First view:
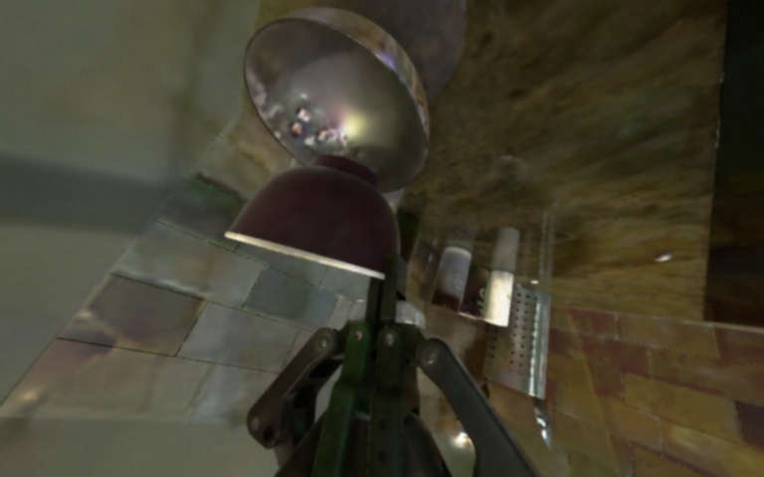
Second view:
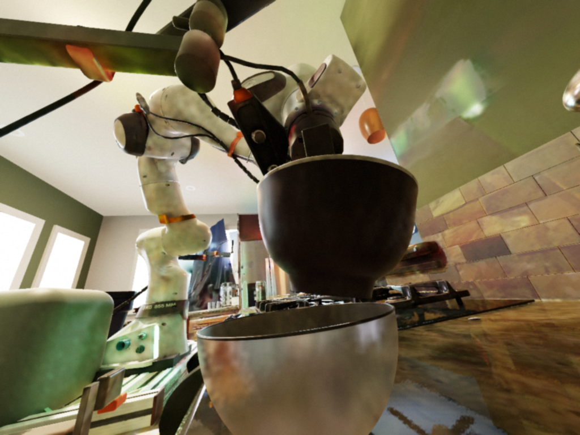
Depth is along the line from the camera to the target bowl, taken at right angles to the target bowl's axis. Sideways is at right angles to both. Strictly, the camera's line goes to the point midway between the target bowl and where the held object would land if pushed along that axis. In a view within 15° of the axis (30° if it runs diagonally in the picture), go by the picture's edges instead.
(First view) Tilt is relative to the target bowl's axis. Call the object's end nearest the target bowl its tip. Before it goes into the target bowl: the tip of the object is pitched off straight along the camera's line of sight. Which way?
Toward the lens
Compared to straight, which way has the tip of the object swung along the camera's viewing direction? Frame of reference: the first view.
Toward the camera
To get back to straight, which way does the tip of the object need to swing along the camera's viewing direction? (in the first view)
Away from the camera
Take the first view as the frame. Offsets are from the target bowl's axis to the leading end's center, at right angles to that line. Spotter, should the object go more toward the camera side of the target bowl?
Yes
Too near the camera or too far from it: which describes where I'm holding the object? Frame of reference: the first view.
Too far from it.
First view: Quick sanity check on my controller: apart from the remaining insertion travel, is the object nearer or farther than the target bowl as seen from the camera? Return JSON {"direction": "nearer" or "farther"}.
{"direction": "farther"}
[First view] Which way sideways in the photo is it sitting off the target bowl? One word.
right
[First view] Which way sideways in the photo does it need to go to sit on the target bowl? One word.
left
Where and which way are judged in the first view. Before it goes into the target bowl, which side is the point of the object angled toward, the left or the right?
It's angled toward the left.
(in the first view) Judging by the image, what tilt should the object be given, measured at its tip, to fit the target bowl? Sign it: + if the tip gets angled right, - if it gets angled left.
8°
